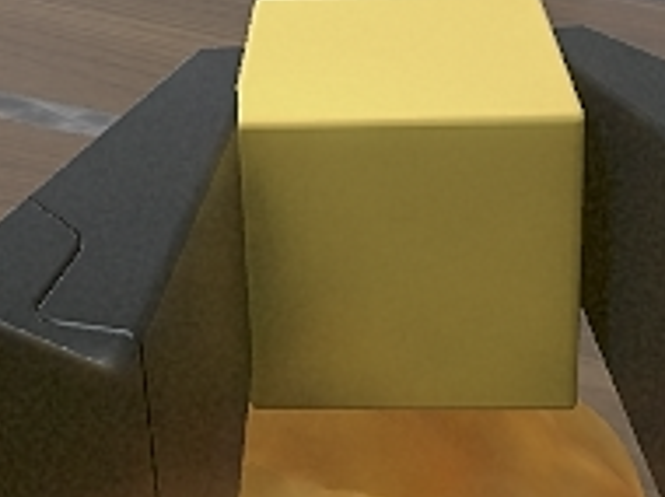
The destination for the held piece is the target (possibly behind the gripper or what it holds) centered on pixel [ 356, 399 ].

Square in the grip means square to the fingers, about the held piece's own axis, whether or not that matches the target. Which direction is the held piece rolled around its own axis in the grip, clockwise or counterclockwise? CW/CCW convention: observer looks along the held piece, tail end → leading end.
Clockwise
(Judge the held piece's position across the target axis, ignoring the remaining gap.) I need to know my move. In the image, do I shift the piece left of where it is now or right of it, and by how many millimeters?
Left of it, 2.6 mm
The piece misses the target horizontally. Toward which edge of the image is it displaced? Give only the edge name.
right
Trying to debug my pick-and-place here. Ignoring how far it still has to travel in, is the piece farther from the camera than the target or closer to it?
Farther
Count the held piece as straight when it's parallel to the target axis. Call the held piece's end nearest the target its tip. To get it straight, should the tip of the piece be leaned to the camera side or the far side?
Lean it 5° to the camera side.
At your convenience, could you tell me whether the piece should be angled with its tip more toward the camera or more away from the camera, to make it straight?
Toward
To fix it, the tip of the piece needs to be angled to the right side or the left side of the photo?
It needs to be angled to the left side.
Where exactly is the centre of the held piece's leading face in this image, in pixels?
(406, 316)
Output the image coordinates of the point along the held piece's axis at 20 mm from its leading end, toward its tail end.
(400, 100)
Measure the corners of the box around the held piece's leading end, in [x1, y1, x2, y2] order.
[248, 236, 579, 414]
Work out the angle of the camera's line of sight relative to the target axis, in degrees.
55°
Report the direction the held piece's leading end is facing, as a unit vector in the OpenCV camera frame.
[0.06, 0.95, 0.31]
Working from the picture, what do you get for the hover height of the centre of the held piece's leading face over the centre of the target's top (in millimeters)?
6.9 mm
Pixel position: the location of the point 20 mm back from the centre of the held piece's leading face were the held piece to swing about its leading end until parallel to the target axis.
(453, 99)
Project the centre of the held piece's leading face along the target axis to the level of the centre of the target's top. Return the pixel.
(390, 387)
